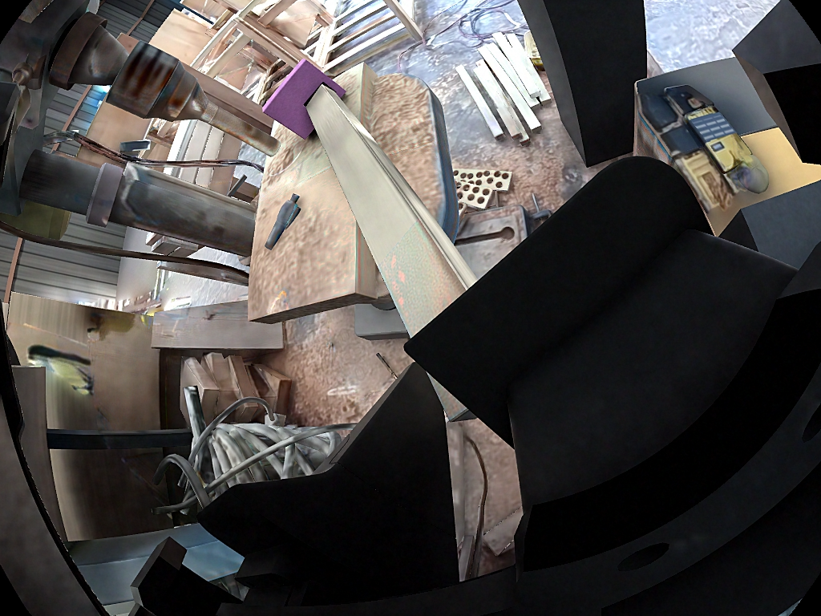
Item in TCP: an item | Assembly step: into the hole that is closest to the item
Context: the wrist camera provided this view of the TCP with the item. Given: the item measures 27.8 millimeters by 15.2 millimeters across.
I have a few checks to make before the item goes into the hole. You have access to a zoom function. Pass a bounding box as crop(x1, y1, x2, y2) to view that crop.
crop(250, 30, 350, 130)
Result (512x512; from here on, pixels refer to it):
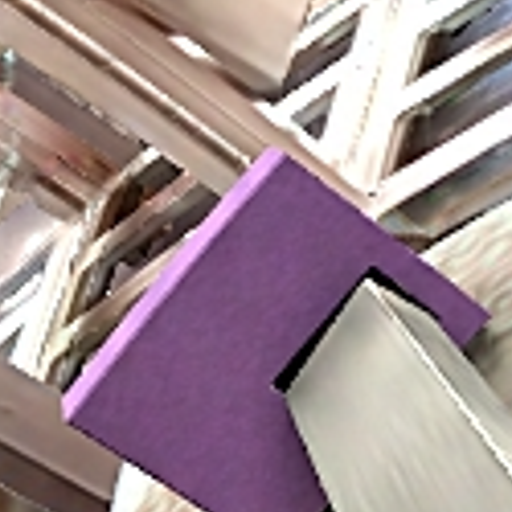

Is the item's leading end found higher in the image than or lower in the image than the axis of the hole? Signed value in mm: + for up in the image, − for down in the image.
-0.2

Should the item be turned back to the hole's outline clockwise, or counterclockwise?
clockwise

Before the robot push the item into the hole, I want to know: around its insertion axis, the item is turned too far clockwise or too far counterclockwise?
Too far counterclockwise

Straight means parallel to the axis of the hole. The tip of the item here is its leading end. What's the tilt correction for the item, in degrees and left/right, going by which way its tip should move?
1.6° left

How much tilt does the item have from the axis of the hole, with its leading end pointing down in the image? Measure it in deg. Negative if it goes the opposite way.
-4.3

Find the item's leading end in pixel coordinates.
(355, 355)

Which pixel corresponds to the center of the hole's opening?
(355, 351)

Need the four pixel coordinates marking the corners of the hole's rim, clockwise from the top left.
(373, 264), (441, 318), (338, 437), (268, 386)

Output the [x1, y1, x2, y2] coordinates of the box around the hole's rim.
[268, 264, 441, 437]

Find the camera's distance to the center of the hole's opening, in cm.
34.8 cm

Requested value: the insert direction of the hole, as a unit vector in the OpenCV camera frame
[-0.39, -0.68, 0.61]

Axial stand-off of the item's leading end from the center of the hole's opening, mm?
Can't tell exactly from nearly end-on: probably 0 to 17 mm. A side view would help.

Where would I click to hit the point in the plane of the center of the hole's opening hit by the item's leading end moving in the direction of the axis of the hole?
(353, 352)

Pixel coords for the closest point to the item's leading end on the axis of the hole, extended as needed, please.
(357, 353)

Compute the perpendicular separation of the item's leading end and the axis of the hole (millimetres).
0.4 mm
